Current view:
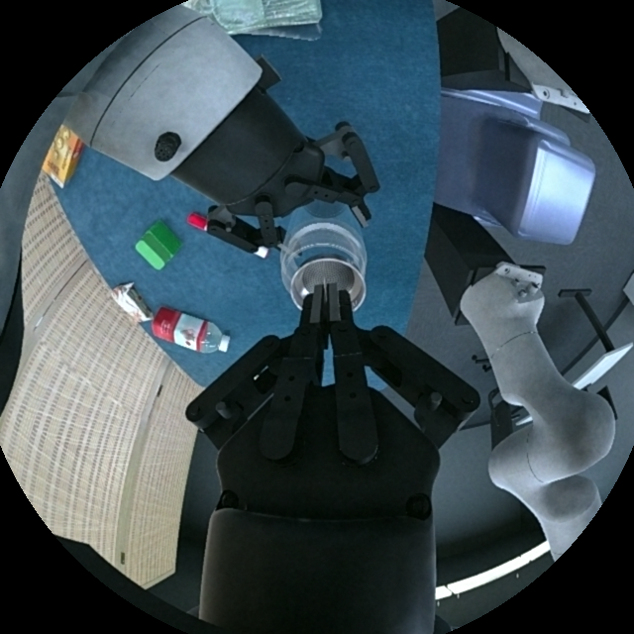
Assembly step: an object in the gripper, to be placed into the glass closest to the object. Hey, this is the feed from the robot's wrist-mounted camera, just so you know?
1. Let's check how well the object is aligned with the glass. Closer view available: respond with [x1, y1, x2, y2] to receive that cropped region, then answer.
[240, 160, 420, 340]
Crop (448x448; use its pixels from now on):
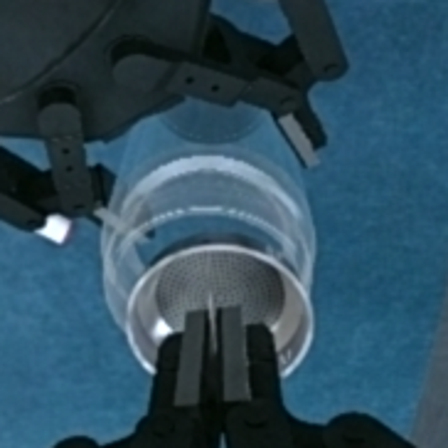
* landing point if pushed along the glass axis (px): (220, 289)
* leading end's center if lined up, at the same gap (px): (206, 303)
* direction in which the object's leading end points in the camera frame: [0.05, -0.68, 0.73]
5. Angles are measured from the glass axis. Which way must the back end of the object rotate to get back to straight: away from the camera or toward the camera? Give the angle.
Away from the camera, 6°
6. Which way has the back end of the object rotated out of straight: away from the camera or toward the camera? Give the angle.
Toward the camera, 6°
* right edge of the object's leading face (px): (292, 300)
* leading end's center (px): (220, 298)
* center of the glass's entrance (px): (207, 294)
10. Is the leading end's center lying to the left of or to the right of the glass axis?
right
